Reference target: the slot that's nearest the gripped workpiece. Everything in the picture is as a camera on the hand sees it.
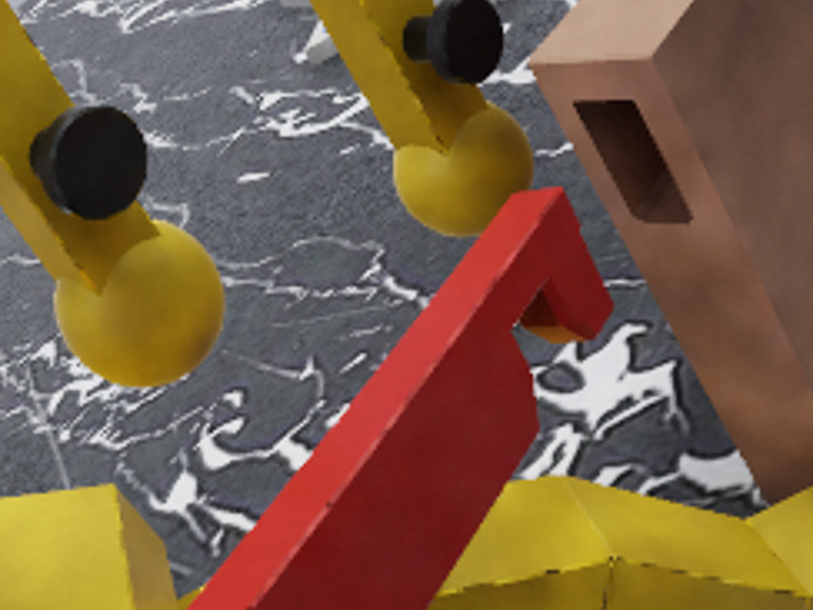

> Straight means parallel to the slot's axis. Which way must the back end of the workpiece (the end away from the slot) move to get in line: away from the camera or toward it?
Away from the camera

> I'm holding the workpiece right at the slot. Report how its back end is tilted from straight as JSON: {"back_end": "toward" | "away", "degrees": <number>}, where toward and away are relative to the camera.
{"back_end": "toward", "degrees": 13}

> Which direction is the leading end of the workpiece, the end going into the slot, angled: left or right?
left

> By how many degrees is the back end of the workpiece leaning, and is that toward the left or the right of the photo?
2°, toward the right.

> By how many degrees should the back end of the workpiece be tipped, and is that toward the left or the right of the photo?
2°, toward the left.

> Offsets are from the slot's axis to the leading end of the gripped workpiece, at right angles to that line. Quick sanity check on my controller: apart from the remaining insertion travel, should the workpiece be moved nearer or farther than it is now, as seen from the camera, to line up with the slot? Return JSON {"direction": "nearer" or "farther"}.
{"direction": "farther"}

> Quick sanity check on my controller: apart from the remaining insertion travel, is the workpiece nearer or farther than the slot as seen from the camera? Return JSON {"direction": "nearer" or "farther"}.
{"direction": "nearer"}
